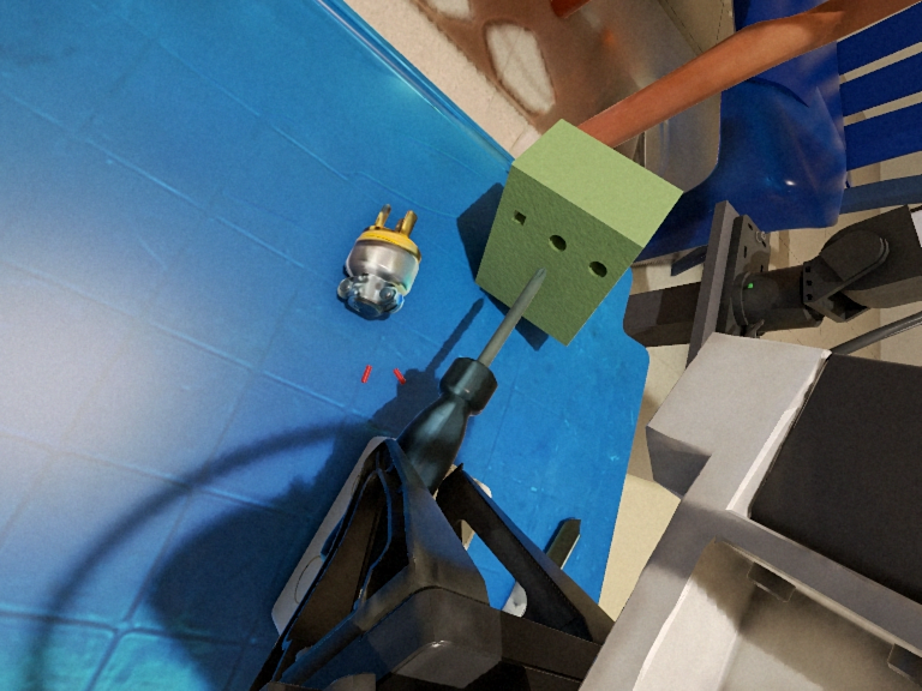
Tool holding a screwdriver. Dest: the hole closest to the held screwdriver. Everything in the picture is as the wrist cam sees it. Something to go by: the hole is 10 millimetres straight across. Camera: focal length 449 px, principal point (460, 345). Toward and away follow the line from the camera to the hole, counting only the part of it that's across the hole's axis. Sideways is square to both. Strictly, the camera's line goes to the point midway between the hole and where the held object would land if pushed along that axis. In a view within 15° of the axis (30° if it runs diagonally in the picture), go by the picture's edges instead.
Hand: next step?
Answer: Tilt the screwdriver's back end 6° left, pivoting on its leading end. Move the screwdriver 3.3 mm left and 1.7 mm closer to the camera. Then guide it straight in.
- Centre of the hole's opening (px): (557, 243)
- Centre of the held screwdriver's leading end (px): (544, 268)
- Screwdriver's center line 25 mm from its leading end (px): (522, 302)
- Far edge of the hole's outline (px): (552, 248)
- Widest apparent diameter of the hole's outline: 19 px
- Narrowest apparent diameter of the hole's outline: 14 px
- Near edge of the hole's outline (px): (562, 237)
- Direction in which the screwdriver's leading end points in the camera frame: [0.50, -0.72, 0.48]
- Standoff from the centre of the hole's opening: 16.4 mm
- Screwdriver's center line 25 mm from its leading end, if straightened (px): (518, 299)
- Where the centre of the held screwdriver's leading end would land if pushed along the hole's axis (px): (560, 249)
